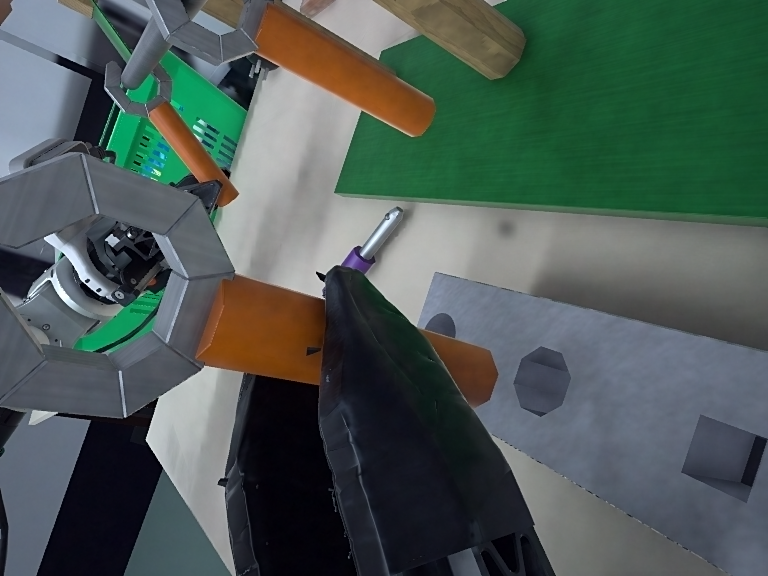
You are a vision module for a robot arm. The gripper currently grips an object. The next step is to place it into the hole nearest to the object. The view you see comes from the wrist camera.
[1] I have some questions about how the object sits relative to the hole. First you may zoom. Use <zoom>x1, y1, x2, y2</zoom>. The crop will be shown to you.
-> <zoom>430, 300, 620, 490</zoom>
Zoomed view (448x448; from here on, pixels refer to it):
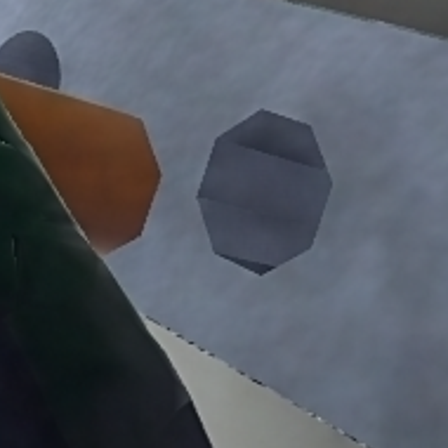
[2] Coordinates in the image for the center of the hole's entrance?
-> (261, 190)
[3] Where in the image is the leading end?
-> (97, 180)
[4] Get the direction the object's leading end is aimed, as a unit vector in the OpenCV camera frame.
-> [0.73, 0.25, 0.64]
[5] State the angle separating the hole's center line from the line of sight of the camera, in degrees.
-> 40
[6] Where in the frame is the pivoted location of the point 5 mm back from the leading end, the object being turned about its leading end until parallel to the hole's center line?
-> (61, 171)
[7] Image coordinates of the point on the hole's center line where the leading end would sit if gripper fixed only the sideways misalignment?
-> (92, 144)
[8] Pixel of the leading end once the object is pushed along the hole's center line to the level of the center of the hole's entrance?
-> (268, 223)
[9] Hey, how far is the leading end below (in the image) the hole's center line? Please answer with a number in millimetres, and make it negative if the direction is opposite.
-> 3.4
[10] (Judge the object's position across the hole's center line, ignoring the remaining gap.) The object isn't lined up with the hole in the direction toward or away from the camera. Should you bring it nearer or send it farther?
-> Farther
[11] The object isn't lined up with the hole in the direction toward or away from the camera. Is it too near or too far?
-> Too near
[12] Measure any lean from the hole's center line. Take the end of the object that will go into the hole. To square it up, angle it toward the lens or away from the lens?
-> Toward the lens
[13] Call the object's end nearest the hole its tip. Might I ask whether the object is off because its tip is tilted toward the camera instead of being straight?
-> No
